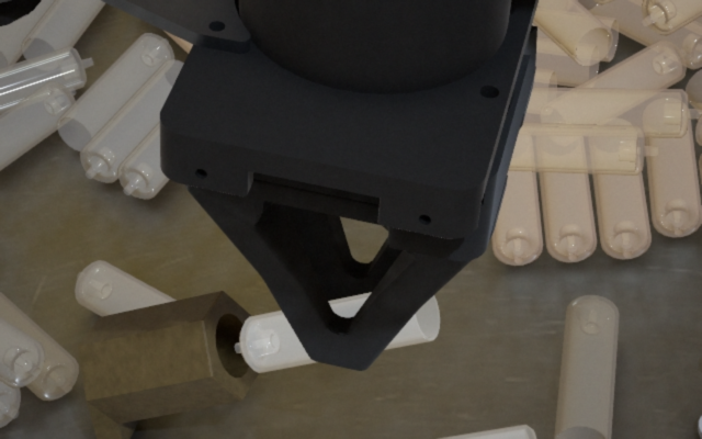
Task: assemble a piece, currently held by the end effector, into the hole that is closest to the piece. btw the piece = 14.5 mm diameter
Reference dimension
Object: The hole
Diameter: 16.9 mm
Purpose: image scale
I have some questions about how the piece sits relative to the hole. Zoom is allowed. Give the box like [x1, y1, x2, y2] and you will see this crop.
[130, 240, 310, 420]
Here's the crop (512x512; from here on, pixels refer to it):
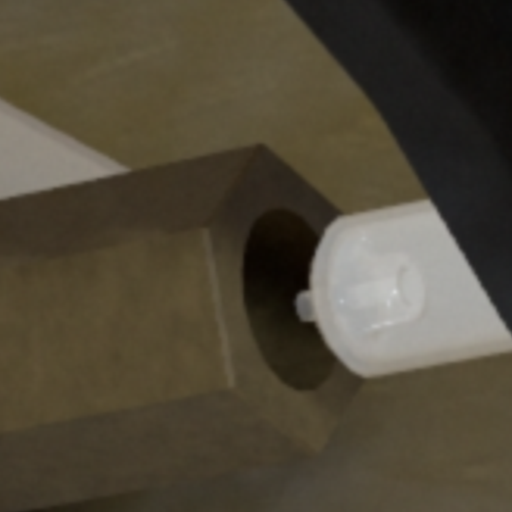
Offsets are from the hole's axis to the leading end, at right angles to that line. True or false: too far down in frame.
True
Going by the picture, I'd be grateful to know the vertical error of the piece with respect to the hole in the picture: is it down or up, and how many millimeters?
Down, 0.9 mm
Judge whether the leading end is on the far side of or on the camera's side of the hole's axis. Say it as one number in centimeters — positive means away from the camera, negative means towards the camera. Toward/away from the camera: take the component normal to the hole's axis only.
-0.67
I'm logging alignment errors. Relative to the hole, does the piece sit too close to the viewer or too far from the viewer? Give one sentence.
It sits too close to the viewer.
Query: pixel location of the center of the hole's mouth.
(292, 299)
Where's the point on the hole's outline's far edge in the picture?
(338, 290)
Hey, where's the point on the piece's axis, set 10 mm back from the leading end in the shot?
(399, 288)
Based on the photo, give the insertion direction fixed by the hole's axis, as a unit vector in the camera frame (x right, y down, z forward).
[-0.87, 0.20, 0.45]
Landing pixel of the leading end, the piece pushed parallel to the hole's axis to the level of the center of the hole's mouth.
(256, 316)
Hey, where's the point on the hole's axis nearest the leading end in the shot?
(339, 289)
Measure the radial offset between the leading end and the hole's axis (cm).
0.67
